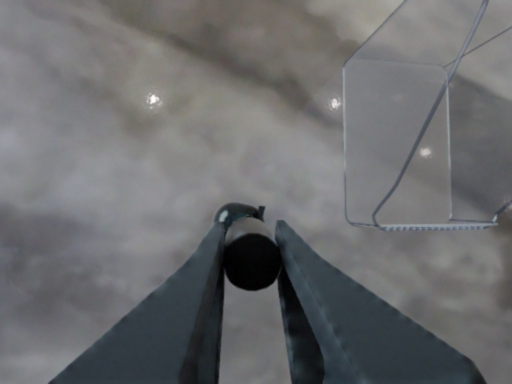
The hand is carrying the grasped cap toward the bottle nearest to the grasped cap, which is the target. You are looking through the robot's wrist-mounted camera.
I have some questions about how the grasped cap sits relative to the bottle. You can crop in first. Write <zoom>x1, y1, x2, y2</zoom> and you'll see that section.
<zoom>190, 180, 290, 280</zoom>
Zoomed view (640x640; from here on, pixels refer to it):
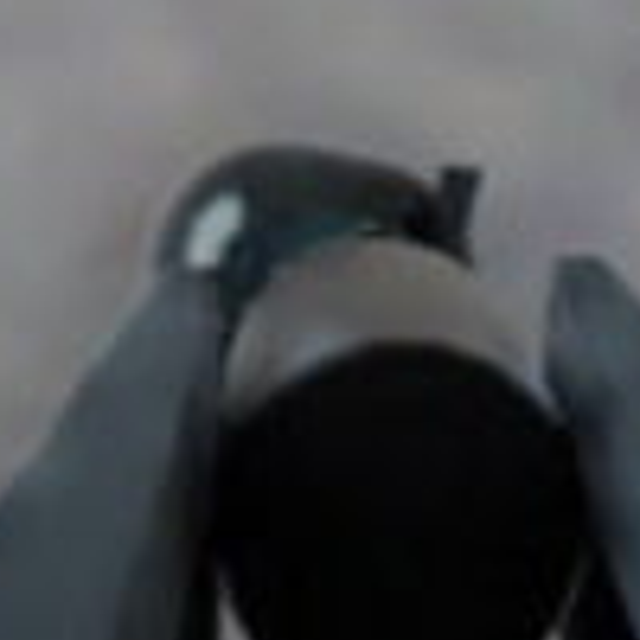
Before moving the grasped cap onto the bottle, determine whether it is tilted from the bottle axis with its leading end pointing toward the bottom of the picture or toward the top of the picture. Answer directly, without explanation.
Up
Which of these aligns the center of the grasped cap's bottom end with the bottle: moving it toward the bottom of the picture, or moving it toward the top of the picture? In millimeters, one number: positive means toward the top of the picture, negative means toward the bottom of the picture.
+3
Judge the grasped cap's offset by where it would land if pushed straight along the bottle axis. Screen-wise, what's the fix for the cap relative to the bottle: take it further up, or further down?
Take it further up on the screen.
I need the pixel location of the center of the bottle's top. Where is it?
(388, 335)
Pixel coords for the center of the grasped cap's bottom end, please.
(375, 383)
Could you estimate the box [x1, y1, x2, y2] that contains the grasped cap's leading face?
[228, 237, 520, 529]
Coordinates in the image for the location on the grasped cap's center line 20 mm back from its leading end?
(385, 436)
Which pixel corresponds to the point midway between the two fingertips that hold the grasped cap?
(381, 340)
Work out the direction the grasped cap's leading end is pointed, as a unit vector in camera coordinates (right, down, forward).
[-0.05, -0.01, 1.00]
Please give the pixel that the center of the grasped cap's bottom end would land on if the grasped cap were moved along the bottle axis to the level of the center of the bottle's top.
(369, 378)
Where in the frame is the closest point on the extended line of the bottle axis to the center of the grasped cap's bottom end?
(395, 340)
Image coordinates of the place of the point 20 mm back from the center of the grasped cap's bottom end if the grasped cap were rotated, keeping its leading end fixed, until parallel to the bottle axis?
(418, 419)
